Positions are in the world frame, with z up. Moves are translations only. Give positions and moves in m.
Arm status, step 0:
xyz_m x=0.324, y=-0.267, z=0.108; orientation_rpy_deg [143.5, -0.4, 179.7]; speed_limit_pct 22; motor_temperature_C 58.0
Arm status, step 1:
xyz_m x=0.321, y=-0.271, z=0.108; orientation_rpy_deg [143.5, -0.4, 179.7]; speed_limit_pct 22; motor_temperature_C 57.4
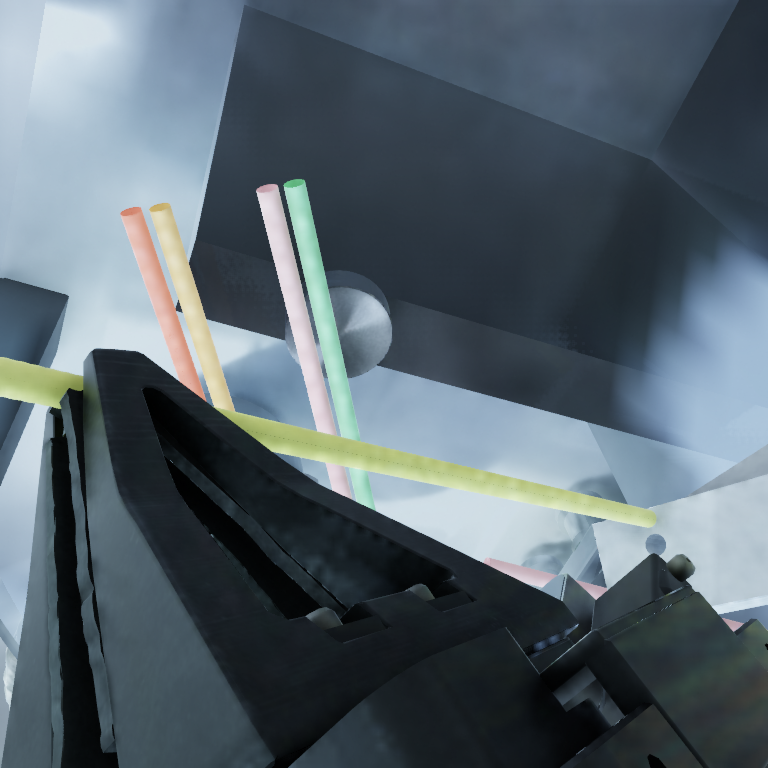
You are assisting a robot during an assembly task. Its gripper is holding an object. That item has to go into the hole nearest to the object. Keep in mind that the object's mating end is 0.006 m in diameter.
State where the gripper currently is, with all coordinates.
x=0.321, y=-0.271, z=0.108
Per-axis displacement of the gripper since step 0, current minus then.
x=-0.003, y=-0.004, z=0.000
